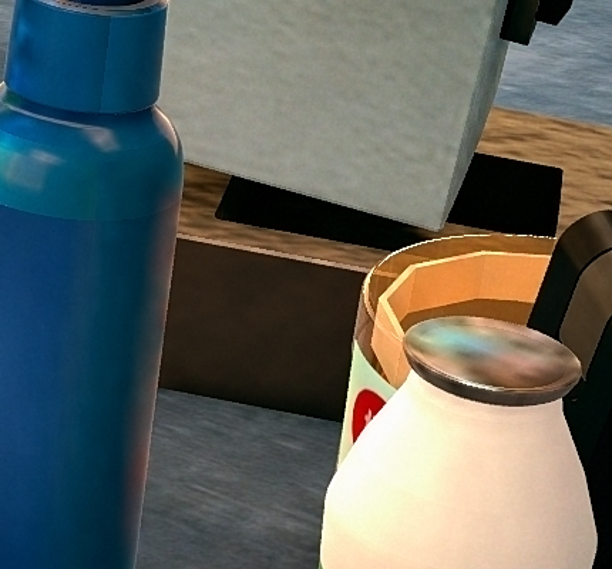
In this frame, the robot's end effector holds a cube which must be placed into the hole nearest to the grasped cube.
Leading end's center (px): [327, 120]
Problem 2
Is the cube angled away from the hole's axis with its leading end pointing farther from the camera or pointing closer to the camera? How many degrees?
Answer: Farther, 12°
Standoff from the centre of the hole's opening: 12.8 mm
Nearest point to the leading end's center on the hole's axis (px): [405, 141]
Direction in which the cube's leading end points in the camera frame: [-0.15, 0.81, 0.56]
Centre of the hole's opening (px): [397, 192]
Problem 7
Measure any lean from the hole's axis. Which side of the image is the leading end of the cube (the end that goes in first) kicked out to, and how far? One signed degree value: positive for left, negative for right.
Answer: 3°
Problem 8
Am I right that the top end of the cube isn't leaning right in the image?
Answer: No
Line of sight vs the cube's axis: 60°
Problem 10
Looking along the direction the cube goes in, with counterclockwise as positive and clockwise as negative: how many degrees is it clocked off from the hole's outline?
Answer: -4°
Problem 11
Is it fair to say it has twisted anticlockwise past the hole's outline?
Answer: No
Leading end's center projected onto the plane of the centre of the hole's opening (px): [319, 170]
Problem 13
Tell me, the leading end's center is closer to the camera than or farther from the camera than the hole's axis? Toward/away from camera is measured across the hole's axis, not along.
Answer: Farther
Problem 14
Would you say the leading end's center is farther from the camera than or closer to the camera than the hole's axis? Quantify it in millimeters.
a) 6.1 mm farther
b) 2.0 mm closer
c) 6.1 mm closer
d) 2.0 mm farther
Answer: a
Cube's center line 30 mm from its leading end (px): [350, 10]
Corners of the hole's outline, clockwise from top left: [261, 113], [564, 168], [550, 280], [212, 218]
